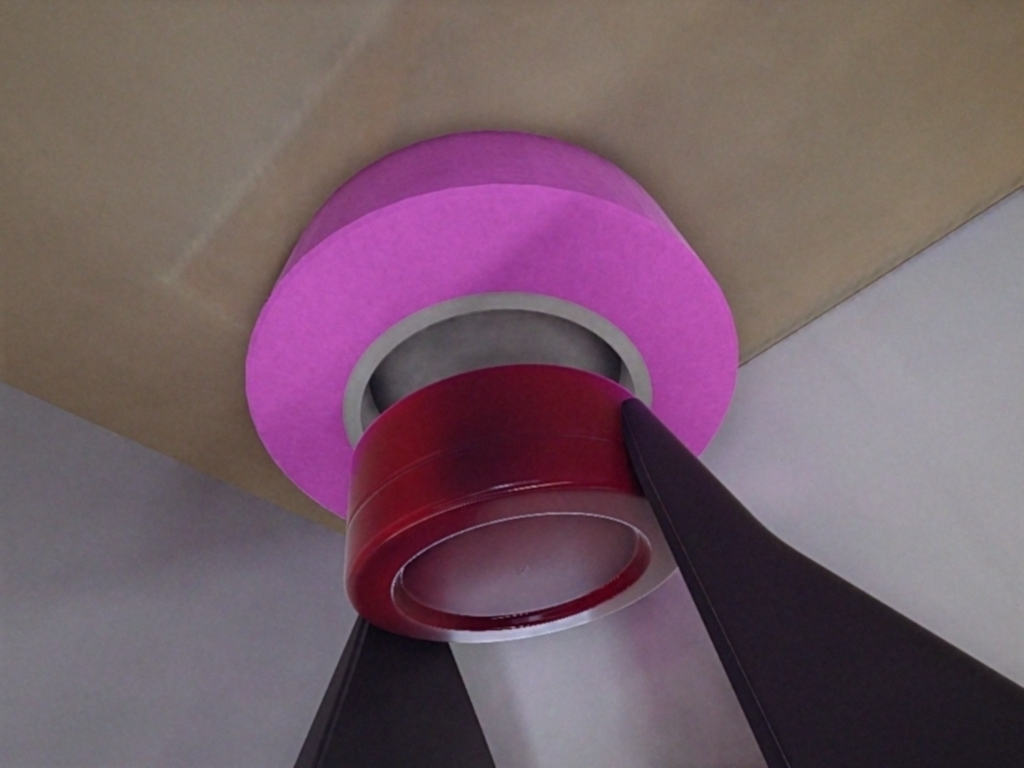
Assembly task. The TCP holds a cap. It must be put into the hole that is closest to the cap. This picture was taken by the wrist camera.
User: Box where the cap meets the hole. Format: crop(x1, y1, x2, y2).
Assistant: crop(200, 170, 670, 640)
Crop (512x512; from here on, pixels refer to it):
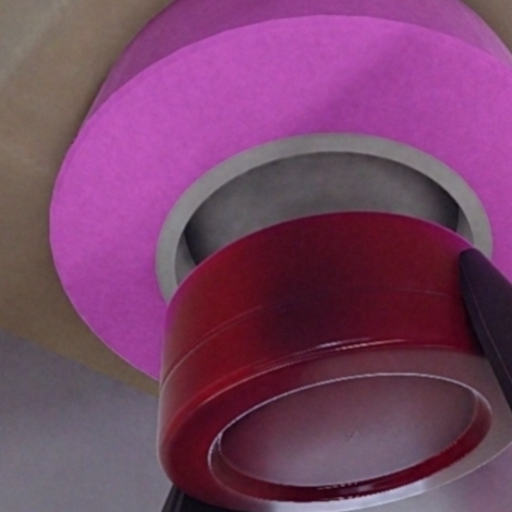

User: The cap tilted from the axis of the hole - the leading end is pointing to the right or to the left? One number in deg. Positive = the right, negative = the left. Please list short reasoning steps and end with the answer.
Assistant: Leading end at (333, 328)
10 mm back along its center line: (344, 394)
If it were straight, that would be at (339, 392)
The difference has a component of 4.8 px to the right
At about 8.06 px/mm, that's 4.8 / 8.06 = 0.6 mm
Its rear end leans asin(0.6 / 10) = 3° that way, so its leading end points to the left
Answer: -3

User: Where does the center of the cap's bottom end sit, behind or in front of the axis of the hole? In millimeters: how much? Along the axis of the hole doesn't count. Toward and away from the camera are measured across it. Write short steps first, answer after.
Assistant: Leading end at (333, 328), hole at (327, 277)
Gap along the axis ≈ 11.9 mm
Pushed straight in, it lands at (328, 267)
Its miss has a component of 9.4 px toward the viewer
Scale that way ≈ 4.56 px/mm
Offset = 9.4 / 4.56 = 2.1 mm
Answer: 2.1 mm in front

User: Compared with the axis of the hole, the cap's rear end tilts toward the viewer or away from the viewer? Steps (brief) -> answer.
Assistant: If it were straight, the cap would be seen about 51° from end-on
It's seen about 56° from end-on
Its rear end leans 56 - 51 = 5° away from the viewer, so its leading end points toward the viewer
Answer: Away

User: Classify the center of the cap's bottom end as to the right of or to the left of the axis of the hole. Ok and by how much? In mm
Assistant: 0.2 mm right

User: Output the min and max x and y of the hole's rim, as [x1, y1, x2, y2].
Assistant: [175, 151, 474, 365]

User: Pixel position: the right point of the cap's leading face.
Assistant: (491, 305)

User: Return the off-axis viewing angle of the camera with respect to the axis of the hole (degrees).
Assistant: 46

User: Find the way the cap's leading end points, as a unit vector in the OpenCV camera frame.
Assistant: [-0.15, -0.71, 0.69]
